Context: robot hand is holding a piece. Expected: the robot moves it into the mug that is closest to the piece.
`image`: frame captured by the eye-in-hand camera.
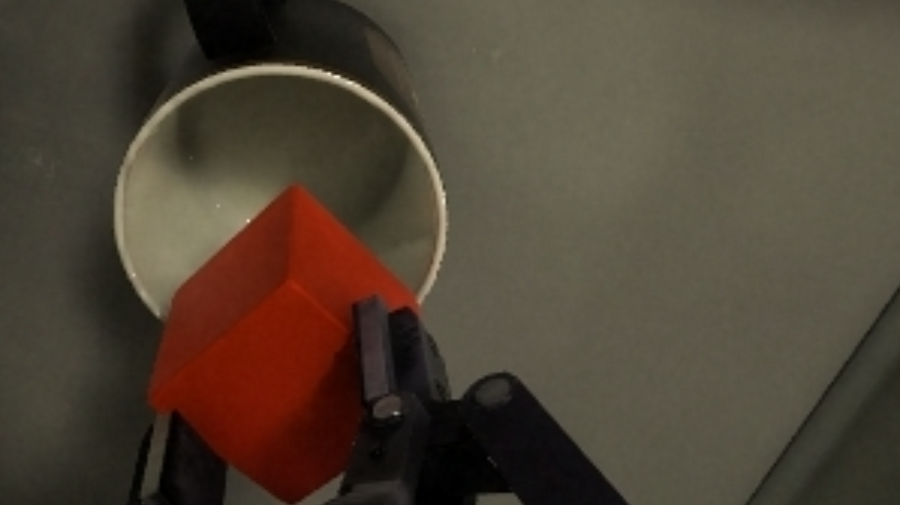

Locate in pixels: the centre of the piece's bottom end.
(295, 294)
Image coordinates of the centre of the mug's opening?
(277, 236)
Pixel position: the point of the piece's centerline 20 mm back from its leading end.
(294, 335)
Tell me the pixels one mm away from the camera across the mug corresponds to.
3.4
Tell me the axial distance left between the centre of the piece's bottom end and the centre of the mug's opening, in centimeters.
0.2
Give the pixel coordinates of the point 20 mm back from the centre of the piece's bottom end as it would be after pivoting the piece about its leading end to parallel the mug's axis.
(292, 333)
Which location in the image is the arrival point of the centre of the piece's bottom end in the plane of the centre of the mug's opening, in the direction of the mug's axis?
(295, 291)
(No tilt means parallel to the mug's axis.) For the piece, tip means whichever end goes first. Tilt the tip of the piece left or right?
Right
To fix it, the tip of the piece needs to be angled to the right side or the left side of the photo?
It needs to be angled to the right side.
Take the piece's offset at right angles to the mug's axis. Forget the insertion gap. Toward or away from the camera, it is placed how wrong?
Too far away from the camera
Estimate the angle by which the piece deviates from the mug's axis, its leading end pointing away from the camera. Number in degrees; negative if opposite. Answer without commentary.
-1
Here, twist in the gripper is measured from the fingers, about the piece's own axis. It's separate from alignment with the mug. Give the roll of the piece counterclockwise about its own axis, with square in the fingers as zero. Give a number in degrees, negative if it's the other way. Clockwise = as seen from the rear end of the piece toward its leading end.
14
